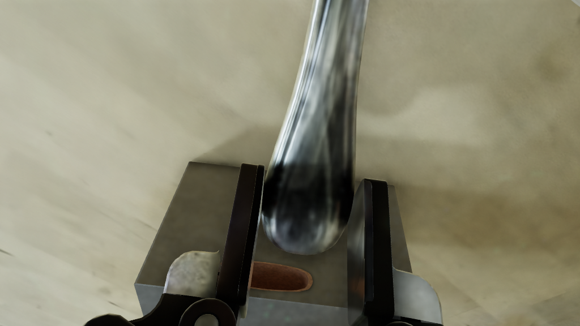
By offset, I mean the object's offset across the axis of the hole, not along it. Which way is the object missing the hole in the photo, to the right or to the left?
It's missing it to the right.
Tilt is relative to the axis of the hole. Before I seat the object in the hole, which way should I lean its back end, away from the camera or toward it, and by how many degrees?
Toward the camera, by 7 degrees.
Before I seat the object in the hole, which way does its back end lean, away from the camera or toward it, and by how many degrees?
Away from the camera, by 7 degrees.
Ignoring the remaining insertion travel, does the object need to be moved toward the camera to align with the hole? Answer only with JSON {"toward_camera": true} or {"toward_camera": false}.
{"toward_camera": true}
